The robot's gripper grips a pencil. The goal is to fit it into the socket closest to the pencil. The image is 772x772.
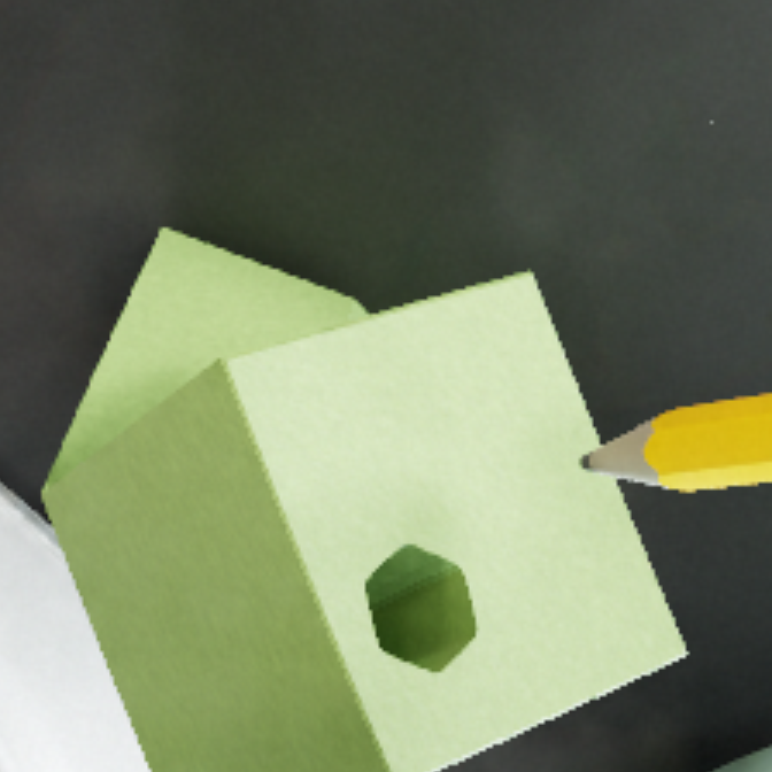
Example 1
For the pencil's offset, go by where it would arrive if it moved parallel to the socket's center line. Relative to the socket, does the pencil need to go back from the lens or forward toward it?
Forward toward the lens, 12.9 mm.

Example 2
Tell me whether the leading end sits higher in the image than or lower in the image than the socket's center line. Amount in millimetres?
higher, 6.2 mm

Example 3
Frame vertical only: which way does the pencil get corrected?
Toward the bottom

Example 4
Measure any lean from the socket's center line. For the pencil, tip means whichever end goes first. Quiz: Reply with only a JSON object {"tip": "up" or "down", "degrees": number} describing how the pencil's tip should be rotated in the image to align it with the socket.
{"tip": "down", "degrees": 11}

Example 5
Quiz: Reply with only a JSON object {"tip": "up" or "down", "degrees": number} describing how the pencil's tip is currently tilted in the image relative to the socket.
{"tip": "up", "degrees": 11}

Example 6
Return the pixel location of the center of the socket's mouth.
[421, 608]

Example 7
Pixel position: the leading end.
[584, 463]

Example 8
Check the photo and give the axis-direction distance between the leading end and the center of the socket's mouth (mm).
18.6 mm

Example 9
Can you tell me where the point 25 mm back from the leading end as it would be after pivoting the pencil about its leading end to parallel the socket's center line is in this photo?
[738, 387]

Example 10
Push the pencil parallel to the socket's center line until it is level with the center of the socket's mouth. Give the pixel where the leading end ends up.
[486, 511]
